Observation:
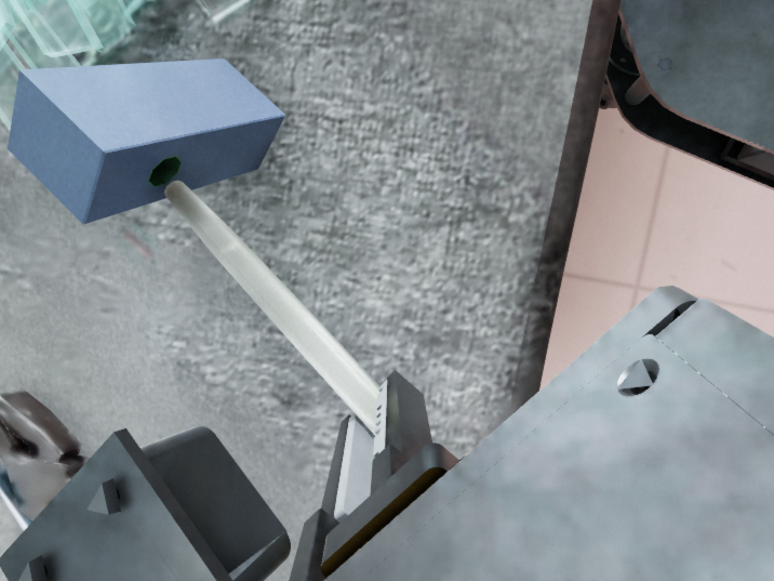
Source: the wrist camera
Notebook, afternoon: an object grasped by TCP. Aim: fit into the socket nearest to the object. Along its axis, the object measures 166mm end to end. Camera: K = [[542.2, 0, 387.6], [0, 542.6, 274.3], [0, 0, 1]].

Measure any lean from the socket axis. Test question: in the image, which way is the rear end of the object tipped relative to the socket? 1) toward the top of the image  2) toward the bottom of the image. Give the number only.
2
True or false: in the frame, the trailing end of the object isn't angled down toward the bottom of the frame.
False
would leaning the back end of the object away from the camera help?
yes
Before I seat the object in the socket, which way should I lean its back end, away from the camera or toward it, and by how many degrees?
Away from the camera, by 2 degrees.
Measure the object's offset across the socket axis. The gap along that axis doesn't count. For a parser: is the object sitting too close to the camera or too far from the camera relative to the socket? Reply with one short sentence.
It is too far from the camera.
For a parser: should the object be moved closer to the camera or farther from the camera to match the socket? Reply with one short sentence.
It should be moved closer to the camera.
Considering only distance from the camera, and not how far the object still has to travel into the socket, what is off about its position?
It is too far from the camera
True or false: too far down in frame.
True
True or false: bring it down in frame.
False
